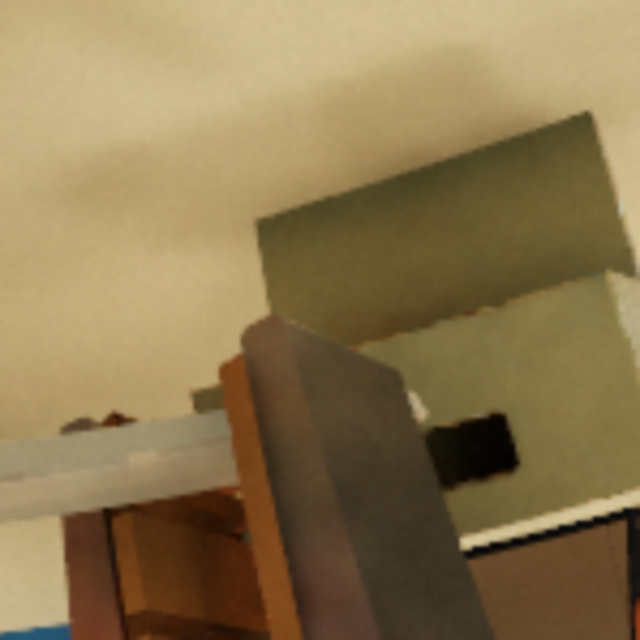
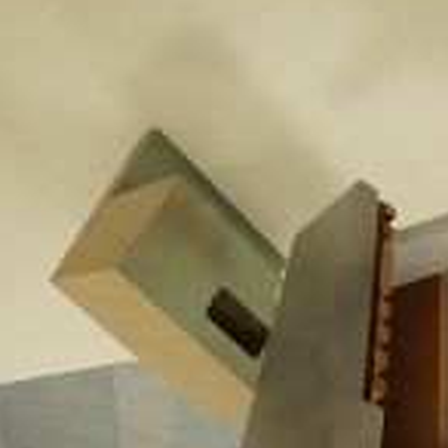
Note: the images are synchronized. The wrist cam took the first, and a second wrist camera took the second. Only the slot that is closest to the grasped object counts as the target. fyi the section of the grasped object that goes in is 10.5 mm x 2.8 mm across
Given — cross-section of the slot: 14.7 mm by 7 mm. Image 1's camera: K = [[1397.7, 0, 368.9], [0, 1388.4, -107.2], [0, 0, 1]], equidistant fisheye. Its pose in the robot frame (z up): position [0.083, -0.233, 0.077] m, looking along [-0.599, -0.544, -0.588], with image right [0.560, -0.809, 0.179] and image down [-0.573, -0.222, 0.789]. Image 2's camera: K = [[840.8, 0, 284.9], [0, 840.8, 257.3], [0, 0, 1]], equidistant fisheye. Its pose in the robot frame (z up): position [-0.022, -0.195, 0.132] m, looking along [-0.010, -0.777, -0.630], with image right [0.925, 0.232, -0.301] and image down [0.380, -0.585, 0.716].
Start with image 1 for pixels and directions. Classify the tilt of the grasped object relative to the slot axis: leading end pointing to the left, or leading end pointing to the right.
Right
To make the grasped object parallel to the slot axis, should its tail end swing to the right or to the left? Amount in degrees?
Right, 11°
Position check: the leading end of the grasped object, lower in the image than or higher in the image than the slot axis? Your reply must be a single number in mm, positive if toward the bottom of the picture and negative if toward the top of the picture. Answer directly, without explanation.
-5.1
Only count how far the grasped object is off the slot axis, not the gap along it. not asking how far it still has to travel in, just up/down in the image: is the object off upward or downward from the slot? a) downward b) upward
b
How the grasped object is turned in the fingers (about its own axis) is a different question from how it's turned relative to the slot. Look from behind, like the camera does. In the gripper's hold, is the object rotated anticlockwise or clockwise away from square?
It's rotated anticlockwise by 8 degrees.
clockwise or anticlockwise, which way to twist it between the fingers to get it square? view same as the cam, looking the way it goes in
clockwise
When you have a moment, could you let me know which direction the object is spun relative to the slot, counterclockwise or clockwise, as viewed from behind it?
Counterclockwise
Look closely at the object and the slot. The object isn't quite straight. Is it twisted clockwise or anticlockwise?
anticlockwise
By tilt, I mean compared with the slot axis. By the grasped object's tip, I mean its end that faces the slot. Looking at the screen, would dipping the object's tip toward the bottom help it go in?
Yes
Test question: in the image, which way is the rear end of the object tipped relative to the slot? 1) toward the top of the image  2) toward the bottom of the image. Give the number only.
2
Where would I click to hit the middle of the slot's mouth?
(445, 458)
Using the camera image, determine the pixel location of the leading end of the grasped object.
(411, 413)
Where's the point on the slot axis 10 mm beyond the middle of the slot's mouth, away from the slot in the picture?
(419, 465)
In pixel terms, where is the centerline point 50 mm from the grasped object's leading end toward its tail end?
(77, 473)
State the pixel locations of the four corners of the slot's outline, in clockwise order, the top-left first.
(371, 444), (503, 407), (522, 471), (388, 506)
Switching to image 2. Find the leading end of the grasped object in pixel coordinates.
(283, 299)
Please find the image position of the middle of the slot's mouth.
(239, 323)
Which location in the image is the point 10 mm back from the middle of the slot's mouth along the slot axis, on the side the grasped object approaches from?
(272, 321)
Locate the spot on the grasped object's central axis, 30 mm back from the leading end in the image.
(380, 265)
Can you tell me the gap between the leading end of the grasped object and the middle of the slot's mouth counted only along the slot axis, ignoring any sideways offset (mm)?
9.1 mm
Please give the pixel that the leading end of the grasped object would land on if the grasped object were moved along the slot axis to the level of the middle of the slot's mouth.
(253, 302)
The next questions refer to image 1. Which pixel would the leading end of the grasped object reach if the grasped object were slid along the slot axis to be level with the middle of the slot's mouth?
(435, 410)
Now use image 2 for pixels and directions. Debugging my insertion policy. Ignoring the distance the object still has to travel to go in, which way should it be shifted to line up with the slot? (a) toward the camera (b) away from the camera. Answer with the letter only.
a
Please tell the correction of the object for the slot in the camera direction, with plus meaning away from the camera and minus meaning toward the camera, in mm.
-3.7 mm
